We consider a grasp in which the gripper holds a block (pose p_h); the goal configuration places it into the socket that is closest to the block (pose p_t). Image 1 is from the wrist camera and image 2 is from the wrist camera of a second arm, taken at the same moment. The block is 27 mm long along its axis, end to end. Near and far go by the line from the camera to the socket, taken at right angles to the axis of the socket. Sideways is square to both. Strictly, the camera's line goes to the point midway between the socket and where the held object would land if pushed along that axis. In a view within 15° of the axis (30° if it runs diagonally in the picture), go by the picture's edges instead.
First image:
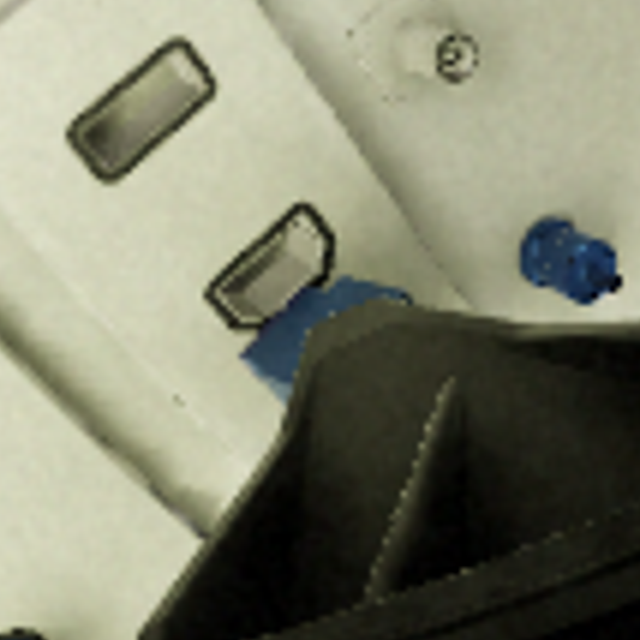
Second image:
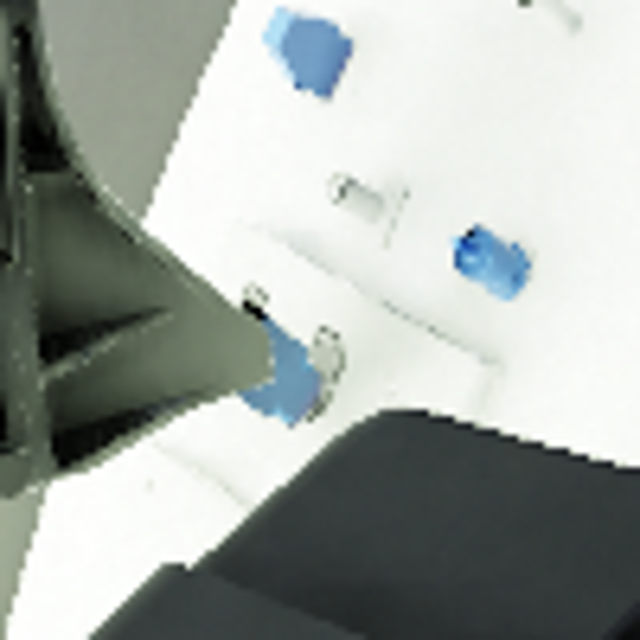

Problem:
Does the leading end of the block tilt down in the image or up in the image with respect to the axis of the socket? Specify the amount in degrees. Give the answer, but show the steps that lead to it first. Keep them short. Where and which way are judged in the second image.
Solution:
Leading end at (303, 399)
10 mm back along its center line: (278, 378)
If it were straight, that would be at (276, 386)
The difference has a component of 8.6 px up in the image
At about 4.11 px/mm, that's 8.6 / 4.11 = 2.1 mm
Its tail end leans asin(2.1 / 10) = 12° that way, so its leading end points down in the image
So: down, 12°

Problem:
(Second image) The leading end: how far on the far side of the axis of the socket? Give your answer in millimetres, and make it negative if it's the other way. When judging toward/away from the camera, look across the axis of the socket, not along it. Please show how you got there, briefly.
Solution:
The second image: leading end at (303, 399), socket at (318, 376)
The first image: leading end at (283, 336), socket at (276, 274)
Let g be the gap along the axis, d the offset away from the second image's camera, and s the offset downward in the second image
s ≈ 6.8 mm
In the second image it looks 1.9 mm out along the axis: 0.77 g + 0.64 d = 1.9
In the first image it looks 7.0 mm out along the axis: 0.53 g - 0.84 d - 0.11 s = 7.0
Solving: g = 6.6 mm, d = -5.0 mm
So: -5.0
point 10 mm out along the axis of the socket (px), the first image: (303, 295)
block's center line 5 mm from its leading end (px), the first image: (301, 342)
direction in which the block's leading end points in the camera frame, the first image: [-0.60, 0.02, 0.80]
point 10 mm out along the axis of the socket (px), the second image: (292, 363)
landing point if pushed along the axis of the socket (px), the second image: (322, 408)
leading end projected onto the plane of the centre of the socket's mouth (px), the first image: (266, 321)

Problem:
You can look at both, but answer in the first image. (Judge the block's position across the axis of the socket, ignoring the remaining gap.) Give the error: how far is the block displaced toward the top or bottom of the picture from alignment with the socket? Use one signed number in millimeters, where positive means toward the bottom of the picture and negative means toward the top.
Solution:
+7.2 mm

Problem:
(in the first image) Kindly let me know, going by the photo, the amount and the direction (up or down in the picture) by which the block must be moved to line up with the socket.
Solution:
Up, 7.2 mm
